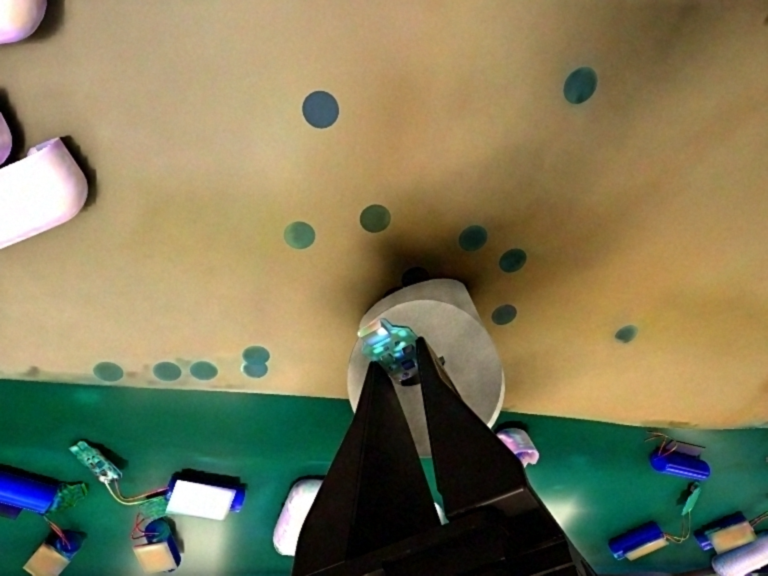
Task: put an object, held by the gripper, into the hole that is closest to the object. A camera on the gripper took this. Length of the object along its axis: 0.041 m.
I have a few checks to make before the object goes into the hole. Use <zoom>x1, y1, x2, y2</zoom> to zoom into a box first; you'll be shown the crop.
<zoom>350, 240, 530, 420</zoom>
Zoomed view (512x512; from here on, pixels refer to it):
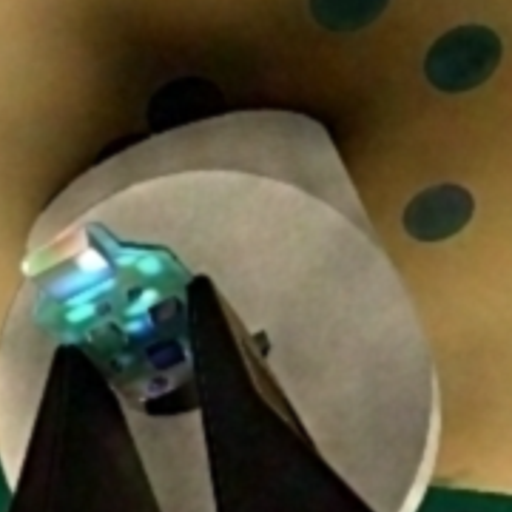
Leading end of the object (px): (195, 377)
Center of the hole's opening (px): (200, 382)
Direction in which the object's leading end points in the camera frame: [0.49, 0.54, 0.69]
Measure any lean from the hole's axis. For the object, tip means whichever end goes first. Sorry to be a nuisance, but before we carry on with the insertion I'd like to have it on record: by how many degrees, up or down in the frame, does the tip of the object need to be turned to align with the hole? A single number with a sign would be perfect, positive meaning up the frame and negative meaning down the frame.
+18°
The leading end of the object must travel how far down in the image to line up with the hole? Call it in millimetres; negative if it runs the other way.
-2
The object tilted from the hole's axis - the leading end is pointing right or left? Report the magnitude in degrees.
Right, 14°
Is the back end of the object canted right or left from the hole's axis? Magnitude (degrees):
Left, 14°
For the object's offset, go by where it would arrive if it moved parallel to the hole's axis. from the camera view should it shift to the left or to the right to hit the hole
to the left
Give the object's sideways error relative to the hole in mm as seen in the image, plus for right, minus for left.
+3 mm
